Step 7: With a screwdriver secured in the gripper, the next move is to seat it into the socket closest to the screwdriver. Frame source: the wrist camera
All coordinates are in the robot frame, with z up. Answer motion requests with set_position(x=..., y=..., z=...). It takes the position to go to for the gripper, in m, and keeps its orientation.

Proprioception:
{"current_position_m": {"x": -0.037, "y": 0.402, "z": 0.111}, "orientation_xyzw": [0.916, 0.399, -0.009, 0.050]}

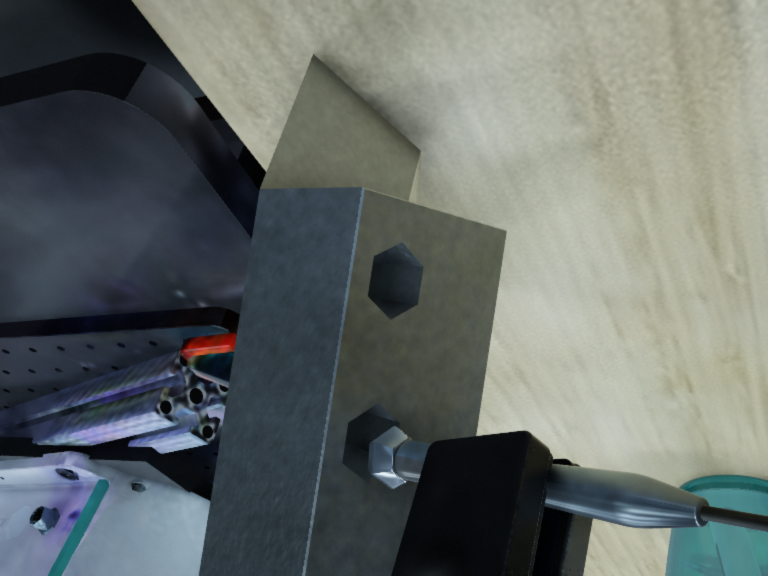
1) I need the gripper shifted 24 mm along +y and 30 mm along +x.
set_position(x=-0.007, y=0.426, z=0.111)

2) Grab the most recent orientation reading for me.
[0.916, 0.399, -0.009, 0.050]
